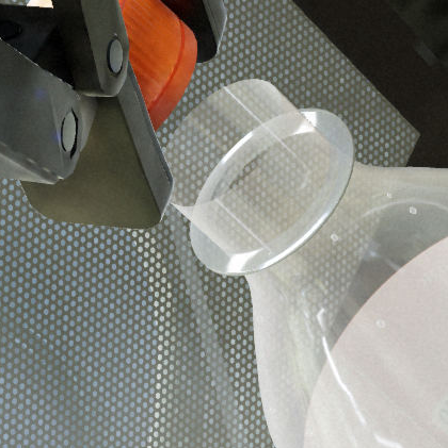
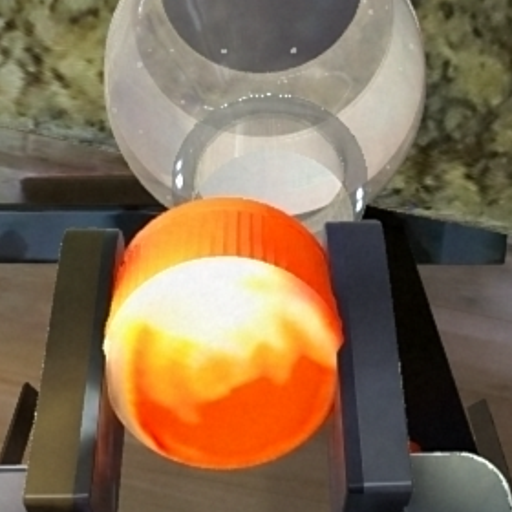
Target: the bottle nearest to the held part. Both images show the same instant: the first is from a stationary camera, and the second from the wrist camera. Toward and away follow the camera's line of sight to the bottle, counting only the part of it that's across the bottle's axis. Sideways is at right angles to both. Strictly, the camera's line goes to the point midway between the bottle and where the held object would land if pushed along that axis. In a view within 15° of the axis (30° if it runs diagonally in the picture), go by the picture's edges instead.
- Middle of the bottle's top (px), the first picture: (267, 187)
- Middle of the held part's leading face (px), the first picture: (124, 96)
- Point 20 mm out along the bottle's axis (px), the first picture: (193, 117)
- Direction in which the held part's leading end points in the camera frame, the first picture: [0.66, 0.55, 0.51]
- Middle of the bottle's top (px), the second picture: (270, 189)
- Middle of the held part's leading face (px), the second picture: (225, 299)
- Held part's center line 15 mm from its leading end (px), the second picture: (224, 363)
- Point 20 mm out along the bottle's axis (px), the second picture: (272, 247)
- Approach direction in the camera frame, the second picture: [-0.02, -0.35, 0.94]
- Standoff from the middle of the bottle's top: 34.6 mm
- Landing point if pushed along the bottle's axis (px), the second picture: (230, 187)
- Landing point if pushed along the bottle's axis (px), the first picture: (256, 220)
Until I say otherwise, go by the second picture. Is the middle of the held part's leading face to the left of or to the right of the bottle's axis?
Left
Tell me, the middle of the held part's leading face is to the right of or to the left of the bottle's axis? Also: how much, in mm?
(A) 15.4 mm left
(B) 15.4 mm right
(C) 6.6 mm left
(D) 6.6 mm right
C
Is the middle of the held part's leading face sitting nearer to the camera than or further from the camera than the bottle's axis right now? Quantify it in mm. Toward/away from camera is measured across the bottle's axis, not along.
Nearer, 0.2 mm
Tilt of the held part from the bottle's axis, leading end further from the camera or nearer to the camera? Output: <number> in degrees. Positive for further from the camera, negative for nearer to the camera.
2
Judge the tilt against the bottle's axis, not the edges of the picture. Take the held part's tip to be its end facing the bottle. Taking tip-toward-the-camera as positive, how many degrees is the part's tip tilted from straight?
-2 degrees
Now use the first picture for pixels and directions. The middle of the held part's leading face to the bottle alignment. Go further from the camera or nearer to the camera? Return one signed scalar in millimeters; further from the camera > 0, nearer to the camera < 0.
4.2
